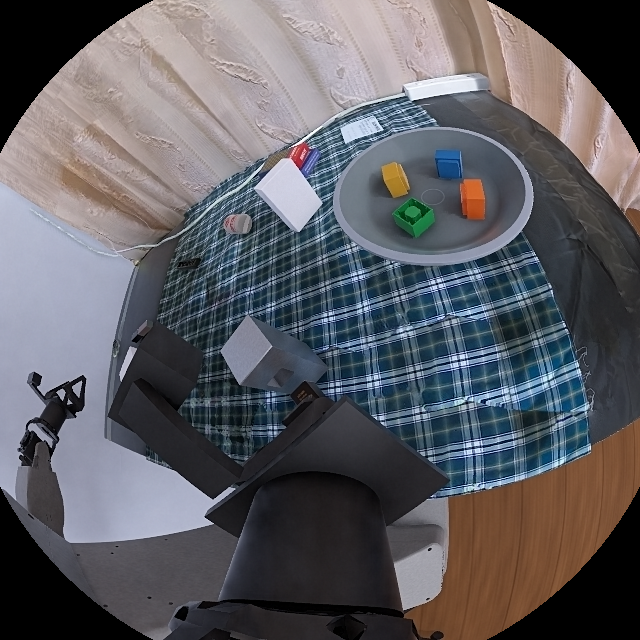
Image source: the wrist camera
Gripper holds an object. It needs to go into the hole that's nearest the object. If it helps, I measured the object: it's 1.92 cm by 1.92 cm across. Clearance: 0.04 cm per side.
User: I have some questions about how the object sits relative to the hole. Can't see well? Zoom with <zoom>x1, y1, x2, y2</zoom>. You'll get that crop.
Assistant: <zoom>230, 320, 330, 420</zoom>
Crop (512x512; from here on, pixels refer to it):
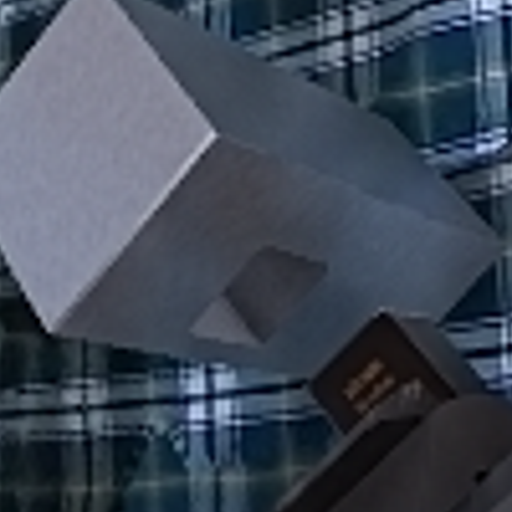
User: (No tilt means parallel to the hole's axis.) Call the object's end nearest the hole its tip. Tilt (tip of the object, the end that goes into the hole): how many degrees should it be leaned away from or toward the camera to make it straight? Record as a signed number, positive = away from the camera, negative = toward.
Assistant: 7°
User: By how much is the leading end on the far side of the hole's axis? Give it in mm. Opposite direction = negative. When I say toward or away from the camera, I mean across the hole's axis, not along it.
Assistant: +5
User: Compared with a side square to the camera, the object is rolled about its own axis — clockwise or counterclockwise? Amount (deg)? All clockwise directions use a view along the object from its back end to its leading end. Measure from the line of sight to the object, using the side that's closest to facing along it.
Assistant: Counterclockwise, 20°
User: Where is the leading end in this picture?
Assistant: (364, 347)
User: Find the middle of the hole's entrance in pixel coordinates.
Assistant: (261, 298)
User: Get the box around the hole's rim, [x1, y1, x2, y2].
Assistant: [186, 244, 332, 347]
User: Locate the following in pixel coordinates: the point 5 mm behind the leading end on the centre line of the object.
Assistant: (383, 370)
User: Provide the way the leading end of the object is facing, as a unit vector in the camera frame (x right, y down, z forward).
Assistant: [-0.62, -0.63, 0.47]
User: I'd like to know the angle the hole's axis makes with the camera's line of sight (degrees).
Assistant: 59°
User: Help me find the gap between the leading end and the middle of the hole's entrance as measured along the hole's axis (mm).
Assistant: 16 mm
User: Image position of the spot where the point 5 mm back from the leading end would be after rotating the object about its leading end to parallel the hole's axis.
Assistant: (382, 369)
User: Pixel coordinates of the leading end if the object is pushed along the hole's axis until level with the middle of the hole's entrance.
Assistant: (309, 279)
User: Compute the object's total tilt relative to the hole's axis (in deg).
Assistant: 7°
